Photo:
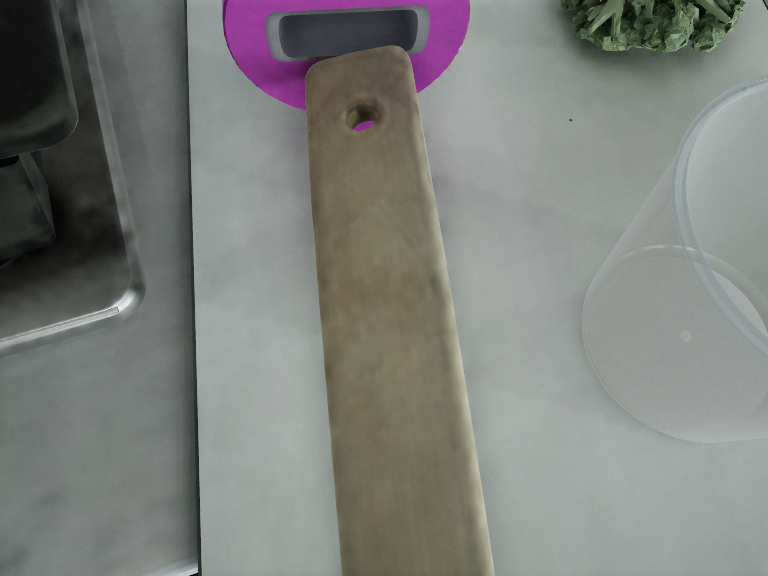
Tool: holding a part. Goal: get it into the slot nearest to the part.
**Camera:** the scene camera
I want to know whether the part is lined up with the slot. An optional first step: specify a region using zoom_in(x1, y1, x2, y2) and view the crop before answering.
zoom_in(70, 0, 540, 470)
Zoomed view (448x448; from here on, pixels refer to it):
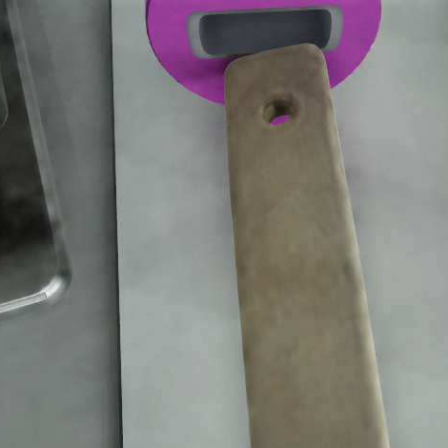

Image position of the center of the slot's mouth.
(266, 33)

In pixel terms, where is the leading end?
(273, 55)

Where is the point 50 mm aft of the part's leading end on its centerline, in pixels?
(293, 230)

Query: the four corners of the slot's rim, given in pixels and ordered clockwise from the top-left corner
(196, 15), (333, 8), (328, 48), (202, 55)

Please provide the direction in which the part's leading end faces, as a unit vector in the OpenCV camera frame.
[-0.10, -0.91, 0.40]

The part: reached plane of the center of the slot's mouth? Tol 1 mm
yes

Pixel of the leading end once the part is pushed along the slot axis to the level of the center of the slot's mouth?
(273, 55)

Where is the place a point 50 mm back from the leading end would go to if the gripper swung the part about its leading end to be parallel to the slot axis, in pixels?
(295, 231)

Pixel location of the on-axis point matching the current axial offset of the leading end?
(266, 33)

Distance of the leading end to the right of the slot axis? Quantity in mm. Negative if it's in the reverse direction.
1.1

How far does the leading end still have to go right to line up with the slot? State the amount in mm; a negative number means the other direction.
-1.1

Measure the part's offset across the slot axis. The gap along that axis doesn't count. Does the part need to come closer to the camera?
Yes.

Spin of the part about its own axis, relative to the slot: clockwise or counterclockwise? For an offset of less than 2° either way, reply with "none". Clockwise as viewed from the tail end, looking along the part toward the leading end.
counterclockwise

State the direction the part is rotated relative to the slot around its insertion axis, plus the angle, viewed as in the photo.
counterclockwise, 13°

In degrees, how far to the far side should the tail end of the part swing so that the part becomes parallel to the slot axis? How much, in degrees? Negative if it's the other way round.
1

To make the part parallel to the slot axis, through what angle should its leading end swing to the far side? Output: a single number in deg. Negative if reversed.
-1

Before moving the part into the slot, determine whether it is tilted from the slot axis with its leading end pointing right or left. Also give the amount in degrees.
0°

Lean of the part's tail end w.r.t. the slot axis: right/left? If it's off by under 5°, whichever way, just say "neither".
neither
